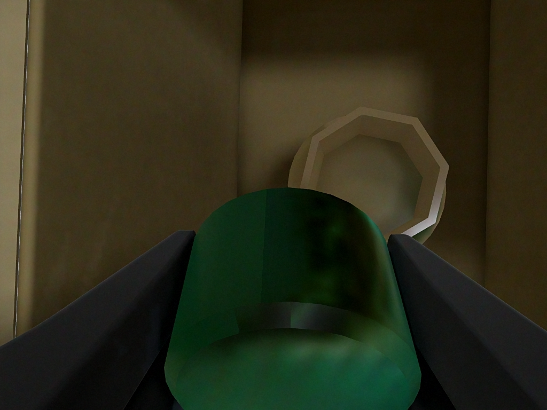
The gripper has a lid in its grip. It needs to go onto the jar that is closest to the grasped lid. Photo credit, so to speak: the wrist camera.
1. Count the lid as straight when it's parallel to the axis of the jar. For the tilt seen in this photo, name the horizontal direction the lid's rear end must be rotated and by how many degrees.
Left, 5°

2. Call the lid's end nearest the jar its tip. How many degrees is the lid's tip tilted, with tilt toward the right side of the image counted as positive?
-5°

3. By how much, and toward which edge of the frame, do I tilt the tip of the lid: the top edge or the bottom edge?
38° toward the bottom edge

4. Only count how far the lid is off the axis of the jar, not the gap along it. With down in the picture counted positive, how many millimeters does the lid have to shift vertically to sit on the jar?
-14.9 mm
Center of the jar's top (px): (372, 178)
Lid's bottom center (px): (289, 266)
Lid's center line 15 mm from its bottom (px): (289, 344)
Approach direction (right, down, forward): [0.16, 0.02, 0.99]
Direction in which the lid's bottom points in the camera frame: [0.04, -0.60, 0.80]
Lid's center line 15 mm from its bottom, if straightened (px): (275, 278)
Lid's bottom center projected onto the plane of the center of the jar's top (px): (297, 260)
